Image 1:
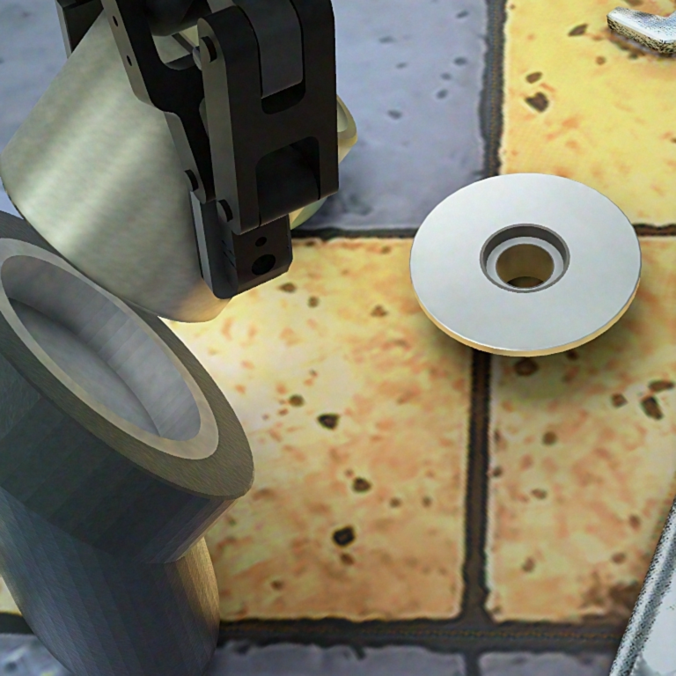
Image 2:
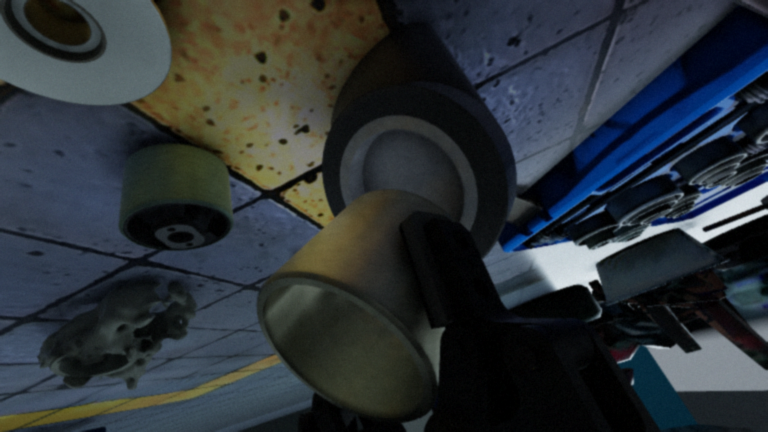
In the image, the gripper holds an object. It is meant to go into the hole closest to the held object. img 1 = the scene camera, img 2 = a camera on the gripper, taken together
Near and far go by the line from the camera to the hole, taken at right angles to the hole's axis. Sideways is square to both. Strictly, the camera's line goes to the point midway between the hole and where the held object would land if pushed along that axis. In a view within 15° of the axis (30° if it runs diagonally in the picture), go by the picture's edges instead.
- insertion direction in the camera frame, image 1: [-0.68, 0.70, 0.24]
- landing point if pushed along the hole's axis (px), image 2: (424, 228)
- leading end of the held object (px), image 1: (110, 234)
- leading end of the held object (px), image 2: (402, 253)
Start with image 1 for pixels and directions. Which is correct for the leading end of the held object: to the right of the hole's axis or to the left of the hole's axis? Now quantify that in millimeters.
left, 18 mm
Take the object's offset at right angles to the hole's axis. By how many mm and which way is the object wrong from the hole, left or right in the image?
18 mm left
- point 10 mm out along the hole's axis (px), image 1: (127, 320)
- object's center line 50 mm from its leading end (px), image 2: (351, 332)
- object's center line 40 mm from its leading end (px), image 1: (200, 115)
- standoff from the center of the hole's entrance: 29 mm
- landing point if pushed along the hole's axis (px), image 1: (39, 312)
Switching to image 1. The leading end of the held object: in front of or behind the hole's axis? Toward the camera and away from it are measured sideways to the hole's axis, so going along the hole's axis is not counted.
in front
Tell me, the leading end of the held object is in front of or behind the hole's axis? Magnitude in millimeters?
in front, 14 mm
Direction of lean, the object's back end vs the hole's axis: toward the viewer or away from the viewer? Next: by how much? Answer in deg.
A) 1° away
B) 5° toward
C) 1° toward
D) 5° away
B
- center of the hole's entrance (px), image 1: (103, 346)
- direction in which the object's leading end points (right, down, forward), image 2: [0.41, -0.48, 0.78]
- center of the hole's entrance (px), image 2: (401, 193)
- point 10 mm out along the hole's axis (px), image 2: (393, 200)
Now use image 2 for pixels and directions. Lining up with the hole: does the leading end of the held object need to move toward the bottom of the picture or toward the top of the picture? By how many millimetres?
up, 23 mm
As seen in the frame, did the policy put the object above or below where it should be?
Below
